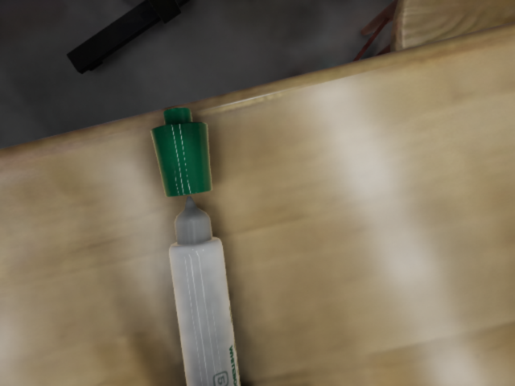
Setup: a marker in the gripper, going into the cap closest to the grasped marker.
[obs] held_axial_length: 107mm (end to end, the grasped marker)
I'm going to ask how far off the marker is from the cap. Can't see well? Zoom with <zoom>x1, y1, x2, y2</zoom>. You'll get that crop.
<zoom>80, 150, 280, 350</zoom>
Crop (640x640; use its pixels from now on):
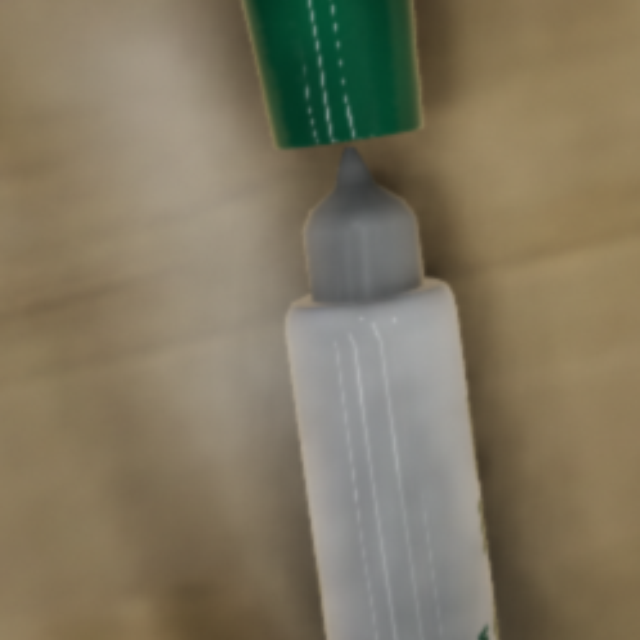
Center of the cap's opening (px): (350, 139)
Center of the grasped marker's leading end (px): (349, 147)
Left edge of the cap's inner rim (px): (281, 149)
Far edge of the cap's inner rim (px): (349, 137)
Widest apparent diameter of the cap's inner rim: 136 px
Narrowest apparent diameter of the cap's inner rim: 4 px
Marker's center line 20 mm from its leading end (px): (374, 338)
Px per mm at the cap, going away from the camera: 0.3
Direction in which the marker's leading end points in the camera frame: [-0.12, -0.99, -0.04]
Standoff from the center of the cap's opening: 0.9 mm
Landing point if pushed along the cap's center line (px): (348, 138)
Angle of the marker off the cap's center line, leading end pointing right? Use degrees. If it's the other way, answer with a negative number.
1
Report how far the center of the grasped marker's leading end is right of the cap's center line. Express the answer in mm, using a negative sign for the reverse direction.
-0.2
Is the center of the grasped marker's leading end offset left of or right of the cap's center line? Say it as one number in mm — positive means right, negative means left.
-0.2
